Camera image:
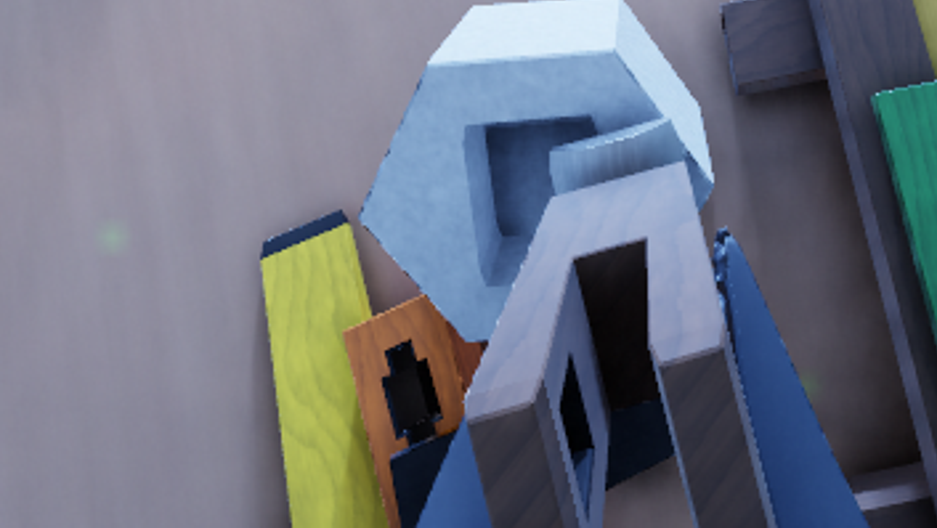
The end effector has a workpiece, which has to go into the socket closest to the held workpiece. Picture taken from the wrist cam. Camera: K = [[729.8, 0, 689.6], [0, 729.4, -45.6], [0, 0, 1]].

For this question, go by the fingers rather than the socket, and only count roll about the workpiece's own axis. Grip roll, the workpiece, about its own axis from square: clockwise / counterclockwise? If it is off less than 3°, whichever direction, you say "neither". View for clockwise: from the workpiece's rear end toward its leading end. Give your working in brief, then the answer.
Across its leading end, its midline runs from (569, 235) to (695, 200)
Square in the fingers, that would run from (567, 221) to (696, 215)
So it's rolled about 13° counterclockwise
Answer: counterclockwise
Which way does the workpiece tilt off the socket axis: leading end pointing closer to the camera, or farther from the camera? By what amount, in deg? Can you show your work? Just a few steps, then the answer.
If it were straight, the workpiece would be seen about 32° from end-on
It's seen about 17° from end-on
Its rear end leans 32 - 17 = 15° closer to the camera, so its leading end points farther from the camera
Answer: 15° farther
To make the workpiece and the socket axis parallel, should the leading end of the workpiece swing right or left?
left
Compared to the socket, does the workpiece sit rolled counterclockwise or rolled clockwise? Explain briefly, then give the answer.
Across its leading end, its midline runs from (569, 235) to (695, 200)
Matched to the socket, that would run from (568, 224) to (696, 211)
So it's rolled about 10° counterclockwise
Answer: counterclockwise
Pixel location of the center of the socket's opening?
(537, 202)
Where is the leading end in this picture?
(632, 218)
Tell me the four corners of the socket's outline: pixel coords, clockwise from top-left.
(460, 125), (595, 114), (610, 275), (482, 287)
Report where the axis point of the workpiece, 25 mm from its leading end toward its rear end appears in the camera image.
(631, 265)
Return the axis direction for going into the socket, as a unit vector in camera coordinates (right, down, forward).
[-0.07, -0.21, 0.98]
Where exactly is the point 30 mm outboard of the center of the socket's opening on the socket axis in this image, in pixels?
(513, 298)
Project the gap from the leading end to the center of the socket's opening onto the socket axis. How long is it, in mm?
6.5 mm
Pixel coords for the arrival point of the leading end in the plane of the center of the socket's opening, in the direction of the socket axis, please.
(633, 200)
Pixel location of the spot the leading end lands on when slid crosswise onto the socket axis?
(533, 220)
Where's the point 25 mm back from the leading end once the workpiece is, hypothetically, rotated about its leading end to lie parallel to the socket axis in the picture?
(631, 301)
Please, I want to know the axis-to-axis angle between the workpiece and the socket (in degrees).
14
